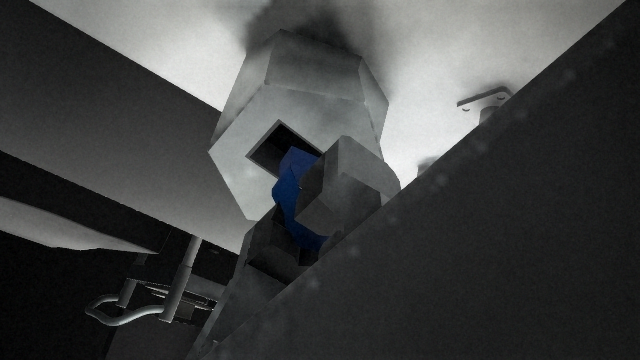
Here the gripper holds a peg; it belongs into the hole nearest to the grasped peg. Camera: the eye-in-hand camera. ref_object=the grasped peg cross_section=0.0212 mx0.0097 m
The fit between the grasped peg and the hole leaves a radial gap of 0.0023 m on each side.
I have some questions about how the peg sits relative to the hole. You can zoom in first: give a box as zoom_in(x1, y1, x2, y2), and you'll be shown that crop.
zoom_in(210, 50, 420, 260)
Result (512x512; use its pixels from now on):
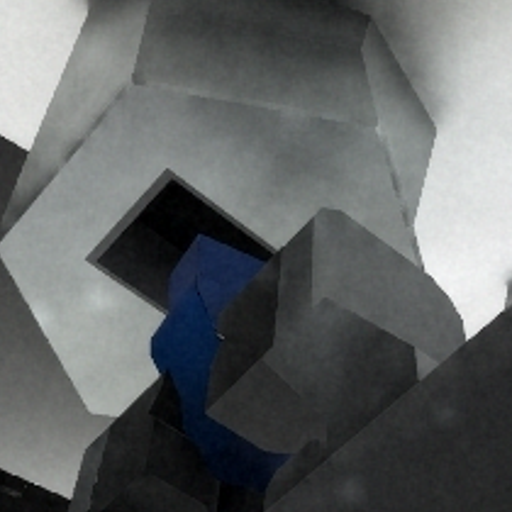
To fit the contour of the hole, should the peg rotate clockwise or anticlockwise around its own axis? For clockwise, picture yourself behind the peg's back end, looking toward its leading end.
Clockwise
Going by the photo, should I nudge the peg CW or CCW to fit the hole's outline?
Nudge it 10° CW.
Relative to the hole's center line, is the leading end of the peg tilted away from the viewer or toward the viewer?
Toward
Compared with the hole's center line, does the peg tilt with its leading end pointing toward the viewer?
Yes
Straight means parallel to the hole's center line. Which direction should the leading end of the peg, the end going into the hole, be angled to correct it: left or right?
right
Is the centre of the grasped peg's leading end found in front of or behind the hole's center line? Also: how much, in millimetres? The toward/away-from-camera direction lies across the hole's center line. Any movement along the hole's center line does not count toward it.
In front, 4.5 mm
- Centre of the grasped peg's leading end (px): [257, 287]
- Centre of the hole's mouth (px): [220, 283]
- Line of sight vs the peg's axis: 40°
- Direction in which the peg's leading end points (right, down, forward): [-0.07, -0.66, 0.75]
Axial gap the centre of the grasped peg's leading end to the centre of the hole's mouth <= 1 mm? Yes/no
No
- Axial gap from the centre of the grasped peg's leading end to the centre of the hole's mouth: 7.6 mm
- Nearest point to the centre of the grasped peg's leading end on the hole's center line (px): [218, 319]
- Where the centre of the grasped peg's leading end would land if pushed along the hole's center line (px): [257, 251]
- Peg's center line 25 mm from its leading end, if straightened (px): [259, 437]
